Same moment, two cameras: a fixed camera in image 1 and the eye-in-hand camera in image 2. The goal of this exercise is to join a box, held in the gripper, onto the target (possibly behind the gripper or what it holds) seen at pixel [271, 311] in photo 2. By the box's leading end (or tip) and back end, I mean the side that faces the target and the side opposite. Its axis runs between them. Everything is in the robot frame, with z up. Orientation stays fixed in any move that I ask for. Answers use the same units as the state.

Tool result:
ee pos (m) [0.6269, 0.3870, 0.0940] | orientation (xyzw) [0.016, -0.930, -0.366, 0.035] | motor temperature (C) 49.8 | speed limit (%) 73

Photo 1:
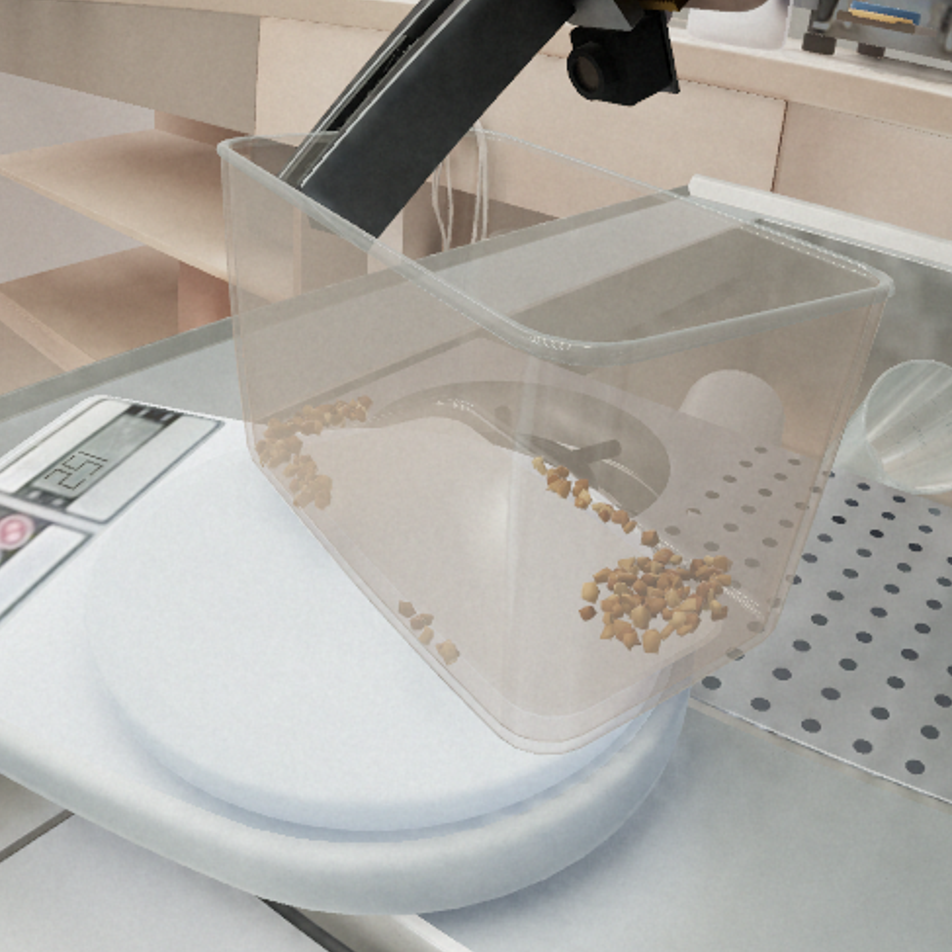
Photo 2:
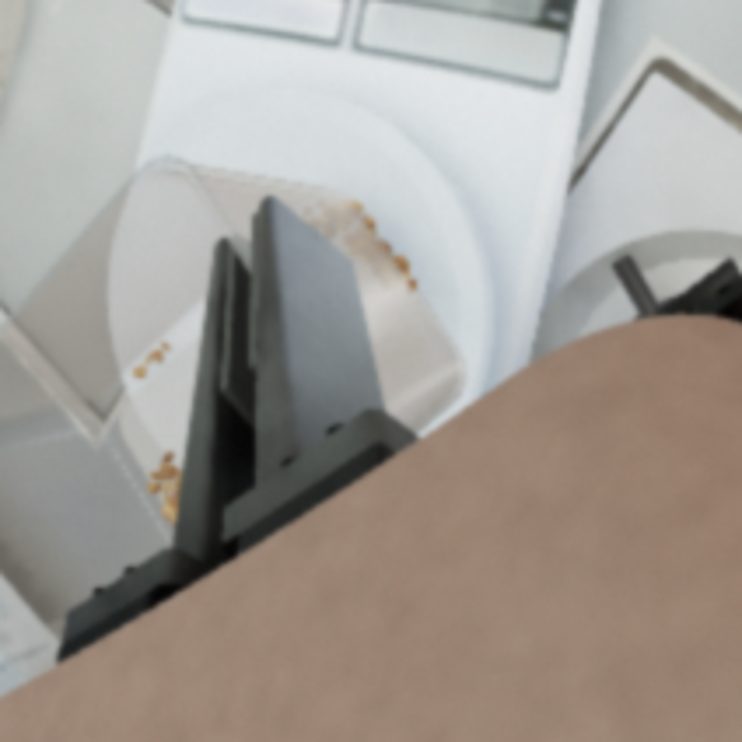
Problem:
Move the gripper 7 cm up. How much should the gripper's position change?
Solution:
[0.0000, 0.0000, 0.0700]
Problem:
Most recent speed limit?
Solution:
73%
